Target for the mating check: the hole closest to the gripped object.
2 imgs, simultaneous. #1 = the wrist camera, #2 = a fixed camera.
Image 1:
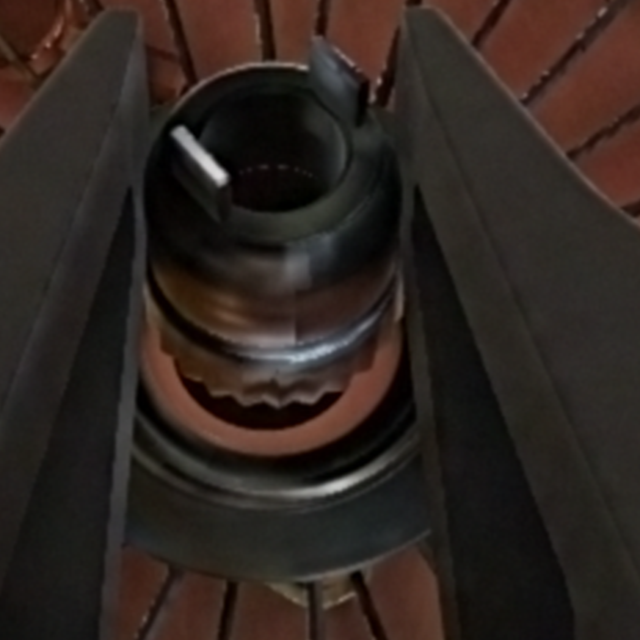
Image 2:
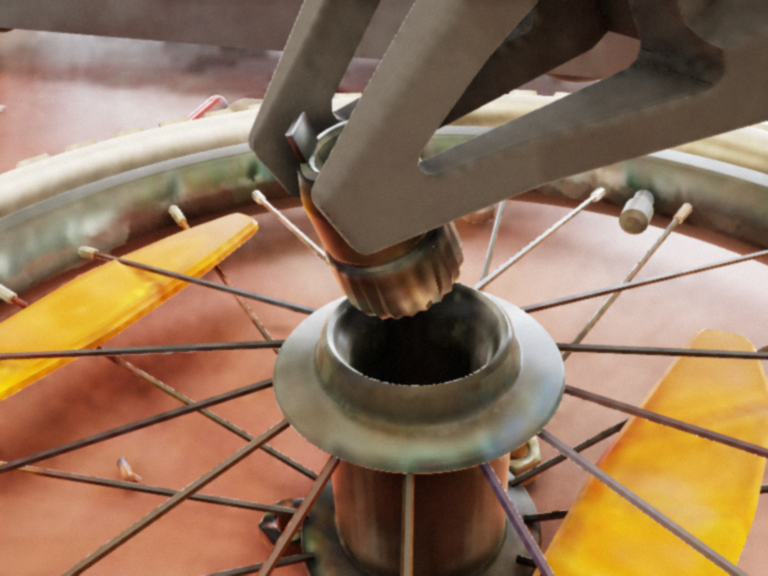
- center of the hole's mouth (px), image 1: [270, 329]
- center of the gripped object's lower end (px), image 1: [274, 307]
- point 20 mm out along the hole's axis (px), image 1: [272, 322]
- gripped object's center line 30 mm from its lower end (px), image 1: [271, 153]
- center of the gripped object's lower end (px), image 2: [406, 276]
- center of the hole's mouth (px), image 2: [416, 326]
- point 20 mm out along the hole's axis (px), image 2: [415, 239]
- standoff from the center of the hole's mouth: 12.5 mm
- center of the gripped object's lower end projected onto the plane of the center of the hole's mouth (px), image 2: [408, 329]
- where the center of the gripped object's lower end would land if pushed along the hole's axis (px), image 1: [272, 312]
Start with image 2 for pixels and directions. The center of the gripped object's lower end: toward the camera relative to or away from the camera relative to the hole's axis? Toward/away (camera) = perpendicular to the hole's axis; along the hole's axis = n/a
toward
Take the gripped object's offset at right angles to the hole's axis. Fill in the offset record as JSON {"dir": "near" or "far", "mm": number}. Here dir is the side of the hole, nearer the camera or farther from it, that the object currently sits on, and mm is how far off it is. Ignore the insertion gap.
{"dir": "near", "mm": 0.8}
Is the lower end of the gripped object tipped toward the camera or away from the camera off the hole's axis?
away
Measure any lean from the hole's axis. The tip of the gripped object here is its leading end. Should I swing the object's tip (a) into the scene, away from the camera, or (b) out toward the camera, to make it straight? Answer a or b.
b
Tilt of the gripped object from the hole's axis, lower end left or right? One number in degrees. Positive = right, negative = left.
17.5
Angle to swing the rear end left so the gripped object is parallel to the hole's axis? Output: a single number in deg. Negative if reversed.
-17.5
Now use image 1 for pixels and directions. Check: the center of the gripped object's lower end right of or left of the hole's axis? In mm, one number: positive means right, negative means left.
0.2
